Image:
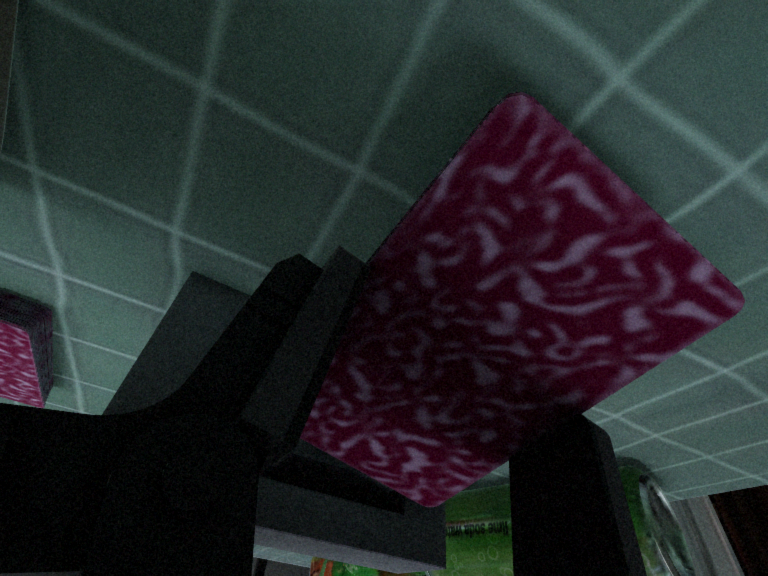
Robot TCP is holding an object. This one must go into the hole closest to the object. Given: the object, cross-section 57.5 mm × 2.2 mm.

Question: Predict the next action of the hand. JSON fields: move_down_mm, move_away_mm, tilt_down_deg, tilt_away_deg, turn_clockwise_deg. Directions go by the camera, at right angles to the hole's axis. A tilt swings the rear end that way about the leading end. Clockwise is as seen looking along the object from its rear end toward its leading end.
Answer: {"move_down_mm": -0.1, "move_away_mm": 0.1, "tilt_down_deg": 8, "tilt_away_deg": -12, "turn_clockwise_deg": -10}
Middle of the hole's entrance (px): (315, 475)
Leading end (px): (343, 460)
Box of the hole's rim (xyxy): [202, 430, 405, 514]
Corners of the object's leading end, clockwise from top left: (253, 406), (425, 502), (424, 510), (249, 413)
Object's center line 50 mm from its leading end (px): (474, 346)
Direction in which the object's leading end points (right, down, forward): [-0.59, 0.67, 0.45]
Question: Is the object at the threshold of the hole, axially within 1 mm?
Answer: No
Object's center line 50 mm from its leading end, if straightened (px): (468, 391)
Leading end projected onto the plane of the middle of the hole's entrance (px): (315, 476)
